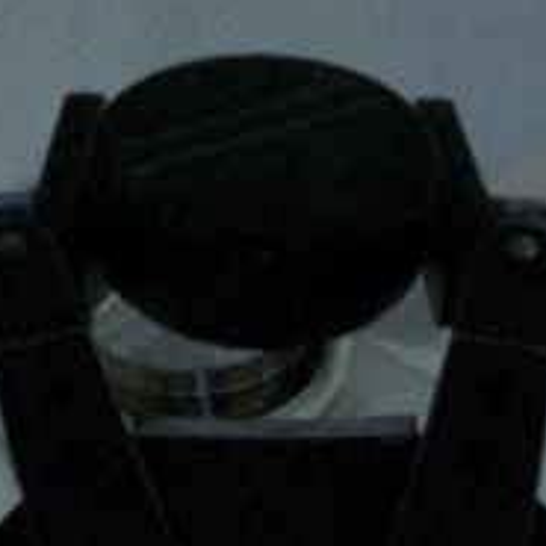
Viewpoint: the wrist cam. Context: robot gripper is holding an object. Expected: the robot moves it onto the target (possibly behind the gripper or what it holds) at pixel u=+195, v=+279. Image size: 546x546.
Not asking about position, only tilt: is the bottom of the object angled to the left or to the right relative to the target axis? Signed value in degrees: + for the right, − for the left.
-4
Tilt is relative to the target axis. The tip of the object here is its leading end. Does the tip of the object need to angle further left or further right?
Further right
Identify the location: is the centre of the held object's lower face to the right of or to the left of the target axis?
Right
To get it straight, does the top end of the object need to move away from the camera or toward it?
Away
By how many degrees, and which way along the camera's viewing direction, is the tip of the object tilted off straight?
3° away from the camera
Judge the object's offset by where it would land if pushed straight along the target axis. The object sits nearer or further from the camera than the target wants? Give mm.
Nearer, 6.5 mm.
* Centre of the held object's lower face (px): (260, 231)
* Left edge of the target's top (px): (62, 291)
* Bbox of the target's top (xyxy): [63, 202, 331, 377]
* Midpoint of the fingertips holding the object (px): (259, 128)
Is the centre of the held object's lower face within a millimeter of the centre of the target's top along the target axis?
No
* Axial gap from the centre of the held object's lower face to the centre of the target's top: 14.5 mm
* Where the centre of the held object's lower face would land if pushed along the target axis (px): (265, 296)
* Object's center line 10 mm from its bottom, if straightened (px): (256, 182)
